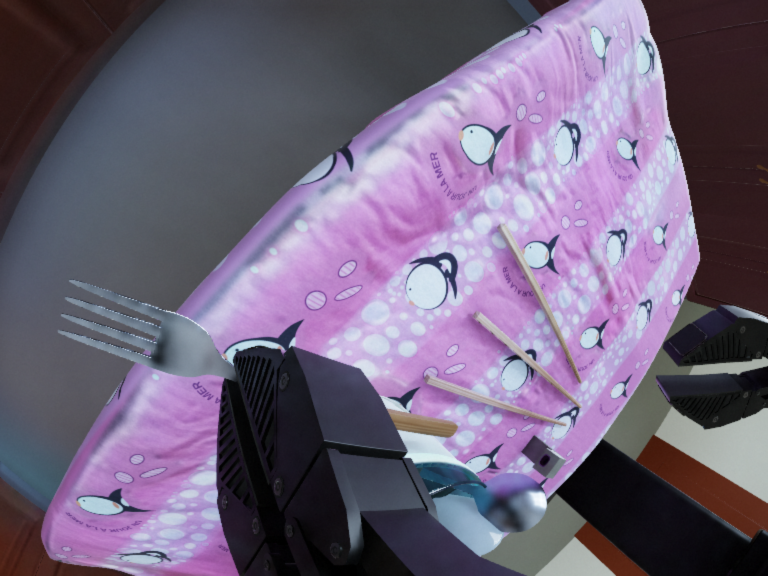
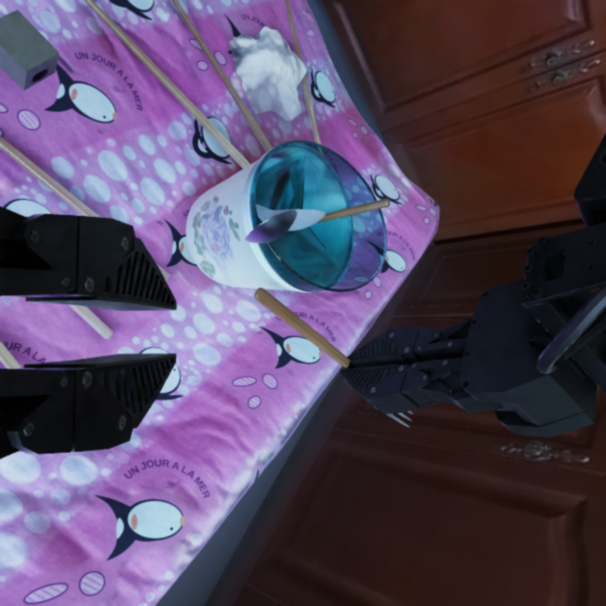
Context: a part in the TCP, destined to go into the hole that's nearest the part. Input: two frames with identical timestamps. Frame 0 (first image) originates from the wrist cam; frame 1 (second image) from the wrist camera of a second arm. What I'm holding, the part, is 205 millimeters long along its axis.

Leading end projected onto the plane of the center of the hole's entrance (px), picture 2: (38, 74)
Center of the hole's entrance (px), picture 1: (544, 460)

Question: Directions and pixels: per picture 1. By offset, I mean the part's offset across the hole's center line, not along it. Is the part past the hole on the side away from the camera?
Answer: No

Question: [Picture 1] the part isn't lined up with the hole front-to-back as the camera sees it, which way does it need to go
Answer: back, away from the camera
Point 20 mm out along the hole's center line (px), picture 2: (66, 101)
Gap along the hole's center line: 198.0 mm

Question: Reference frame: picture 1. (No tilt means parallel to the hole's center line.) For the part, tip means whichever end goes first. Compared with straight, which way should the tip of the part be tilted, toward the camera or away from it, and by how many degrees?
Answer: Away from the camera, 4.8°

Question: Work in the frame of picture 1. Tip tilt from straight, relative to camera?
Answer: 4.8° toward the camera.
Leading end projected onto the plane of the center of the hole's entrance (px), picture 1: (546, 460)
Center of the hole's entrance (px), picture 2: (40, 75)
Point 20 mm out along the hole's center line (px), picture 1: (539, 458)
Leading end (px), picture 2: (256, 291)
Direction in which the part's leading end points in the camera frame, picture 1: [0.75, 0.39, 0.54]
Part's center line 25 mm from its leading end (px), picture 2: (279, 310)
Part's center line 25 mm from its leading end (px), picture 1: (426, 425)
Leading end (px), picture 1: (453, 430)

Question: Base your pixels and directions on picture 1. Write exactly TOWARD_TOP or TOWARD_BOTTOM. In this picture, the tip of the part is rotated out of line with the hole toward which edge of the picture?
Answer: TOWARD_TOP

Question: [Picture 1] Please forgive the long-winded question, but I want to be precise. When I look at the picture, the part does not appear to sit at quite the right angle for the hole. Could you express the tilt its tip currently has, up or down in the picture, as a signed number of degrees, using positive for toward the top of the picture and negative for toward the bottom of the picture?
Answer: +6.5°
